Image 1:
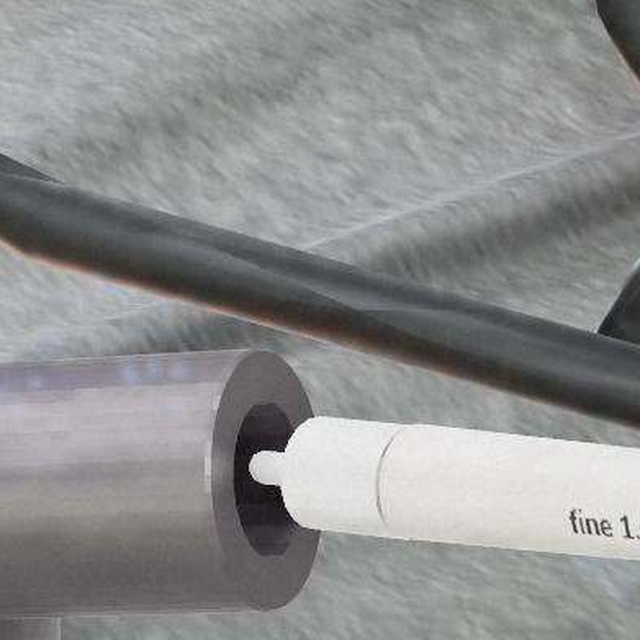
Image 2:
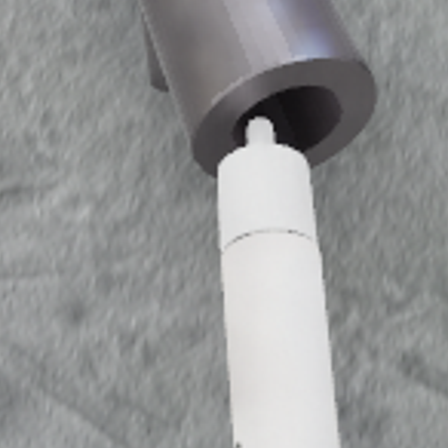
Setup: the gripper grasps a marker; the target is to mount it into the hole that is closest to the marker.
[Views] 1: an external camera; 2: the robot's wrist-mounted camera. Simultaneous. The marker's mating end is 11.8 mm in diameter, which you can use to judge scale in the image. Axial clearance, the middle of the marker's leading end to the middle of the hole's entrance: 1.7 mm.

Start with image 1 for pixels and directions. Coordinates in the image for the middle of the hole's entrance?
(268, 479)
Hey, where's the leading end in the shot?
(253, 465)
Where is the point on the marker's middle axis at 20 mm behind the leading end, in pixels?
(400, 481)
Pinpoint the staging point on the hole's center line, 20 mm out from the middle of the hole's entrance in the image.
(438, 472)
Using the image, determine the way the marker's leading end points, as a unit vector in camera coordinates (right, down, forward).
[-0.75, -0.04, 0.66]
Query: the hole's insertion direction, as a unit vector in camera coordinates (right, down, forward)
[-0.89, 0.06, 0.46]
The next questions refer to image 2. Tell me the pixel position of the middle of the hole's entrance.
(287, 125)
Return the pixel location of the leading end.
(259, 120)
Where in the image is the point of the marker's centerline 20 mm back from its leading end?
(269, 245)
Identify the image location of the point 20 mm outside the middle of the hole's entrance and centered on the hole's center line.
(338, 241)
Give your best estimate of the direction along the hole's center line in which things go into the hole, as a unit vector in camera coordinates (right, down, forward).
[-0.36, -0.75, 0.56]
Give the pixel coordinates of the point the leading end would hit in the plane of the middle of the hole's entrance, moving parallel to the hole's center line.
(255, 110)
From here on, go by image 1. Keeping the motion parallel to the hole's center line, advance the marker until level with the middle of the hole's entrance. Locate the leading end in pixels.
(239, 466)
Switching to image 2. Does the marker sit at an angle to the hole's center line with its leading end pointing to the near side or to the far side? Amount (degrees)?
far side, 7 degrees
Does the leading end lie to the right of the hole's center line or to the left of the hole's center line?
left
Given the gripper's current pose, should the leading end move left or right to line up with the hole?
right
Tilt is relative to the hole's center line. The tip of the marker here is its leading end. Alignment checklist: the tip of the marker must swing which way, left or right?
left
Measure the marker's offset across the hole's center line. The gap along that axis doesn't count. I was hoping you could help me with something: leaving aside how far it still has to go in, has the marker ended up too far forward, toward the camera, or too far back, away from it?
forward
